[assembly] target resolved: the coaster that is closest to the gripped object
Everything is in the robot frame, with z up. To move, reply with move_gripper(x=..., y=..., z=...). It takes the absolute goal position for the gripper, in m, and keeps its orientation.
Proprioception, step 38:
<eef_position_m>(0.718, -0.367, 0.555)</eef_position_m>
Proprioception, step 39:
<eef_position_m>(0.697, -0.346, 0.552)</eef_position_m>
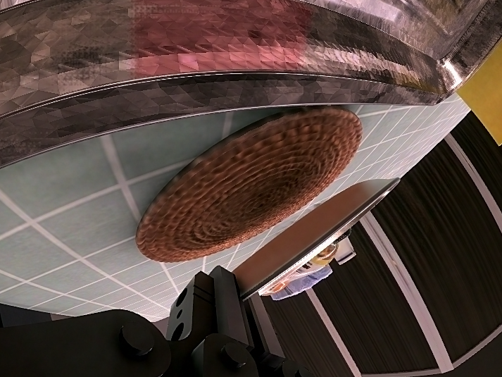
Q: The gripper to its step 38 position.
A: move_gripper(x=0.718, y=-0.367, z=0.555)
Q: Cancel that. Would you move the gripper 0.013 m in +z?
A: move_gripper(x=0.697, y=-0.346, z=0.565)
